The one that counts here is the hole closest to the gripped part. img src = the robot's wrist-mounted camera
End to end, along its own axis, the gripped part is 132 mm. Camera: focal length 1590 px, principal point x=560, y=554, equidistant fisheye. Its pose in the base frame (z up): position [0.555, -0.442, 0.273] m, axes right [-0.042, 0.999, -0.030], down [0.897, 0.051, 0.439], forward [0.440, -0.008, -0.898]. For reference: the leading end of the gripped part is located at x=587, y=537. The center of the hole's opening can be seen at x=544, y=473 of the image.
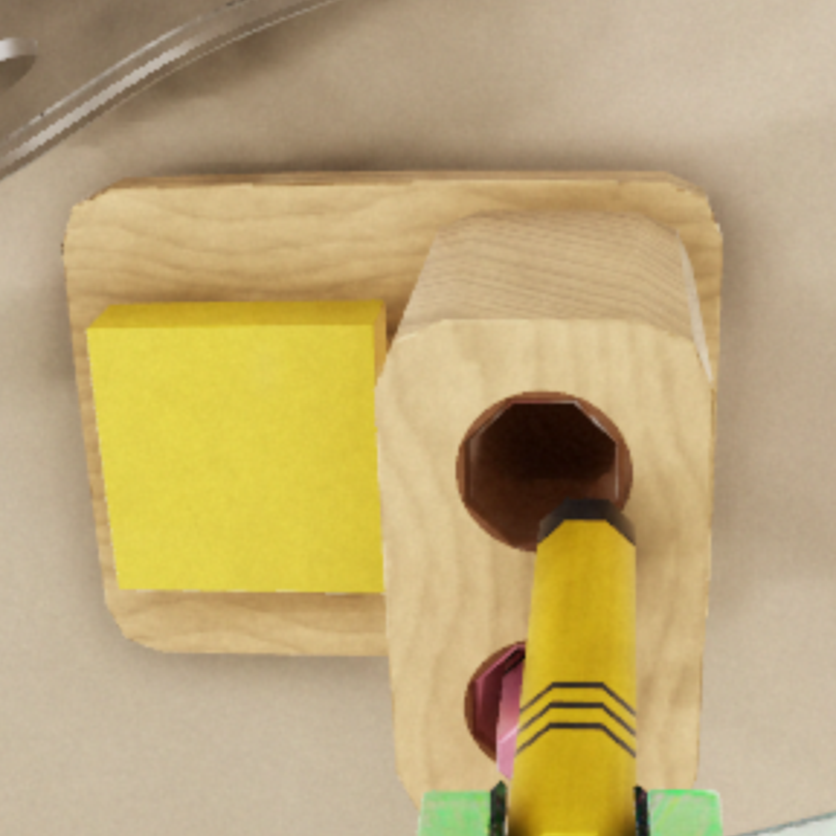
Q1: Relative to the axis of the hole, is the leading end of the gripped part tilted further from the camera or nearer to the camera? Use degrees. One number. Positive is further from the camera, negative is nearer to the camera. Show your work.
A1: If it were straight, the gripped part would be seen about 25° from end-on
It's seen about 27° from end-on
Its rear end leans 27 - 25 = 2° further from the camera, so its leading end points nearer to the camera
Answer: -2

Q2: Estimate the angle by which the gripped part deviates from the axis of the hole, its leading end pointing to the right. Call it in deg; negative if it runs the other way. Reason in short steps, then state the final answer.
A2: Leading end at x=587, y=537
50 mm back along its center line: x=577, y=743
If it were straight, that would be at x=580, y=731
The difference has a component of 2.5 px to the left
At about 9.04 px/mm, that's 2.5 / 9.04 = 0.3 mm
Its rear end leans asin(0.3 / 50) = 0° that way
Answer: 0

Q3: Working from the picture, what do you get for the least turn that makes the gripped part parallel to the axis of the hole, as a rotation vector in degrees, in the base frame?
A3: [0, -2, 0]

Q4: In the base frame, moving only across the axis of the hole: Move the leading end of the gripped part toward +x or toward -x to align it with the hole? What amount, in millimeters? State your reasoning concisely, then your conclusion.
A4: Move to the right ≈ -6.5 mm, along [0.01, 1.00, 0.00]
Move further from the camera ≈ -8.2 mm, along [1.00, -0.01, 0.00]
x: -6.5 × 0.01 + -8.2 × 1.0 = -8.3 mm
Answer: -x, 8.3 mm

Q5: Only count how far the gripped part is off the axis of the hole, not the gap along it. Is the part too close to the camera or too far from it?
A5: Too far

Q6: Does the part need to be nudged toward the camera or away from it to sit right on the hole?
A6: Toward it

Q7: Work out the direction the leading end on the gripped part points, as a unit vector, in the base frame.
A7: [-0.03, 0.01, -1.00]

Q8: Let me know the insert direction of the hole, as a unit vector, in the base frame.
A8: [0.00, 0.00, -1.00]

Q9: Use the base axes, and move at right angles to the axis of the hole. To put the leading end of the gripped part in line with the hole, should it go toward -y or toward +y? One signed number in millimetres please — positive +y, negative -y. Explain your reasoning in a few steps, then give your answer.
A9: Move to the right ≈ -6.5 mm, along [0.01, 1.00, 0.00]
Move further from the camera ≈ -8.2 mm, along [1.00, -0.01, 0.00]
y: -6.5 × 1.0 + -8.2 × -0.01 = -6.4 mm
Answer: -6.4
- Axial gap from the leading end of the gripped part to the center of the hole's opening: 2.1 mm
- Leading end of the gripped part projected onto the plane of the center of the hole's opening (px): x=587, y=530
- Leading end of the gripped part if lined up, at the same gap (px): x=543, y=479
